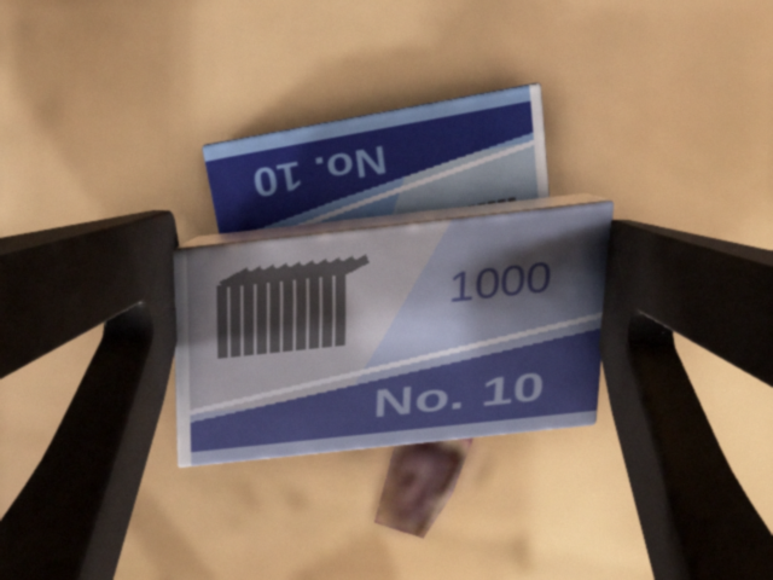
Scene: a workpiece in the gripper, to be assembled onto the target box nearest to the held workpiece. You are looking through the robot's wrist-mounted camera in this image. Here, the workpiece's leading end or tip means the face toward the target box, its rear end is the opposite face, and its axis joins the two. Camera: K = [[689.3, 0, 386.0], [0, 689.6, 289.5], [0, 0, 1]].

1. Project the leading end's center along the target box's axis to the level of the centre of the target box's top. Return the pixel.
(386, 310)

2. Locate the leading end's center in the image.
(386, 316)

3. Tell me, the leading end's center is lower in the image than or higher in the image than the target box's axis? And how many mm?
14 mm lower

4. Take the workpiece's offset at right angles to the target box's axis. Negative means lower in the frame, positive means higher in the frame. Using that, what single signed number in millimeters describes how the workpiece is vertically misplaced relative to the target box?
-14 mm

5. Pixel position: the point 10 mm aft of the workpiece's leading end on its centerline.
(386, 334)

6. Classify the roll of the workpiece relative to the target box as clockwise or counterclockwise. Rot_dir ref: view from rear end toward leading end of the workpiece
Clockwise

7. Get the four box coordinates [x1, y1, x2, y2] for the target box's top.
[192, 80, 567, 353]

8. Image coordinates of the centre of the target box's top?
(384, 223)

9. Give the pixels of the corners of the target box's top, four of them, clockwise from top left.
(192, 144), (541, 80), (567, 299), (242, 353)

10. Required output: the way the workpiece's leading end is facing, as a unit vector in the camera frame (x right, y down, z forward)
[-0.01, -0.21, 0.98]

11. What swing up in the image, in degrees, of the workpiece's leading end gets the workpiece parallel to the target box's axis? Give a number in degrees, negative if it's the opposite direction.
1

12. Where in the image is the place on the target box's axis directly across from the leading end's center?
(384, 227)

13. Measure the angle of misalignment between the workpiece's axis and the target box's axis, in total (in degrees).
1
